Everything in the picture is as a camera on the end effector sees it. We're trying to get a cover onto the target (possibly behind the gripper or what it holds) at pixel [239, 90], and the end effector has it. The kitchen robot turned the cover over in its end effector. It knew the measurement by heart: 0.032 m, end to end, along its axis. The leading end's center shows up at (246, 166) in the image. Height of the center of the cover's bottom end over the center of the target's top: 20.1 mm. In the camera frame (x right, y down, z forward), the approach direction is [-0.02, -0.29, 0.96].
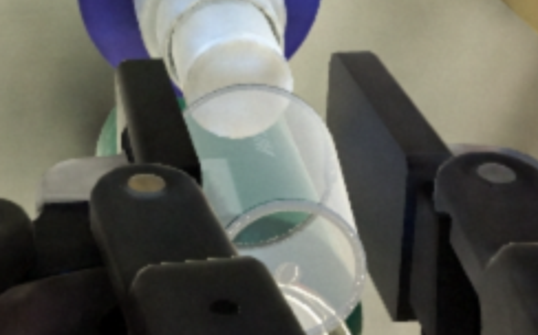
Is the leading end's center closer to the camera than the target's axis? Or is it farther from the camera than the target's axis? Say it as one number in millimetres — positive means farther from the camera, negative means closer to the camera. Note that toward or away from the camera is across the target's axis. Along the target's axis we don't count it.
2.3
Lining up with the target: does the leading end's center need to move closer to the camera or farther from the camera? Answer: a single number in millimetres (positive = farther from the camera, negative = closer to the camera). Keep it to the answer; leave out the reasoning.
-2.3
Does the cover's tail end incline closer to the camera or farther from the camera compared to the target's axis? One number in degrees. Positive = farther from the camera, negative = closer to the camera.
-4
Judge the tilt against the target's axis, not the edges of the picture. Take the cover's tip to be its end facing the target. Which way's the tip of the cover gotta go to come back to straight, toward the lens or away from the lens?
Toward
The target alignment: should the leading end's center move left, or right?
right
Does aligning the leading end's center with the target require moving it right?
yes
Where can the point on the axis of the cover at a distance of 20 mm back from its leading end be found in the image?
(271, 230)
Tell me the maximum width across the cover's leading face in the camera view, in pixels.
179
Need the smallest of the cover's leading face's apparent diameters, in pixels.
164
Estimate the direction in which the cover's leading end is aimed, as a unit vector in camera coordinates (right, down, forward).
[-0.02, -0.22, 0.98]
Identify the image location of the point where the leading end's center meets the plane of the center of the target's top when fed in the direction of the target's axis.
(227, 107)
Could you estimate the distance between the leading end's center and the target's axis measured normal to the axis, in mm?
3.5
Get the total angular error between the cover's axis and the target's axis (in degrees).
4
